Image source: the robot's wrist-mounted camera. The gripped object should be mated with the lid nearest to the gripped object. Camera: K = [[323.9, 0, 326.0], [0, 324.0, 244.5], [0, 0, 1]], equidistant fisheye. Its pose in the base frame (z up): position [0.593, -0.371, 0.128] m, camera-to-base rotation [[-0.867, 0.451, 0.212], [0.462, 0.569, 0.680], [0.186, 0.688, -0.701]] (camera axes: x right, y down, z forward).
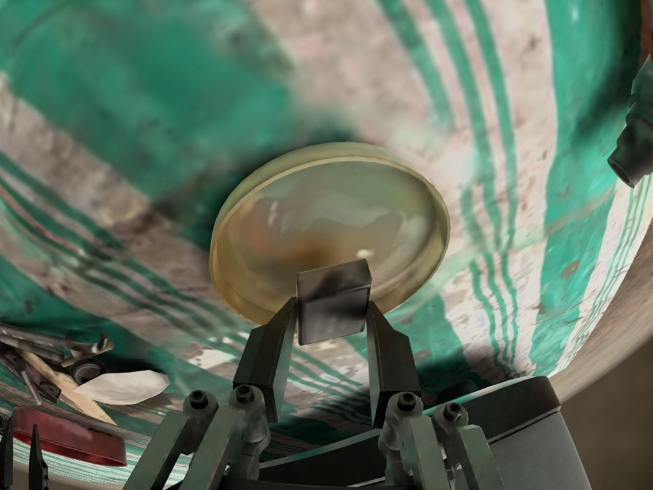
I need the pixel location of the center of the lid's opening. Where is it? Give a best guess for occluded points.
(336, 268)

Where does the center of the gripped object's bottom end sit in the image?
(327, 292)

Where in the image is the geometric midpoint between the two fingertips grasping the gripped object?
(332, 303)

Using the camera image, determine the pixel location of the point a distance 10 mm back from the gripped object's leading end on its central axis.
(330, 309)

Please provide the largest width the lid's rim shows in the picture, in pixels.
239

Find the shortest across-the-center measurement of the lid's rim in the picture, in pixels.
164

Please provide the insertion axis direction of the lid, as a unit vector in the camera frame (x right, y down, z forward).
[-0.19, -0.69, 0.70]

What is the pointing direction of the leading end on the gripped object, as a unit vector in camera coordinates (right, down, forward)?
[-0.13, -0.70, 0.70]

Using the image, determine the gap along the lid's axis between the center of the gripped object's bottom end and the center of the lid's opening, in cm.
0.3

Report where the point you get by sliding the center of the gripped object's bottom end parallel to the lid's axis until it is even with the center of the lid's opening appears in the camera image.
(325, 287)

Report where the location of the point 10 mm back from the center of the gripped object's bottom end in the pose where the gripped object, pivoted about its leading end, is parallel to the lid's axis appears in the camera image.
(331, 309)

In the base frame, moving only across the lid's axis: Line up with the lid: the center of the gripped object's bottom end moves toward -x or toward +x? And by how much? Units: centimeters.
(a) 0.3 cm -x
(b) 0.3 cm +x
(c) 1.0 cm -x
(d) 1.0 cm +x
c

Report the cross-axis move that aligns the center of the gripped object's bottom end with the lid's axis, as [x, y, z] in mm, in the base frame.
[-10.2, -9.0, 0.0]

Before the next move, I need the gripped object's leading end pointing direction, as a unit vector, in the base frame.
[-0.05, 0.02, -1.00]

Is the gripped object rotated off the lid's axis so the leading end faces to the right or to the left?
Right

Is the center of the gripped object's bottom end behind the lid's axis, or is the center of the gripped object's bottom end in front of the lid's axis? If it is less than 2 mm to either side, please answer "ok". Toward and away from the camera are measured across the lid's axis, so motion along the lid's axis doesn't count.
Behind

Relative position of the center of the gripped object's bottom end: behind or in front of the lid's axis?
Behind
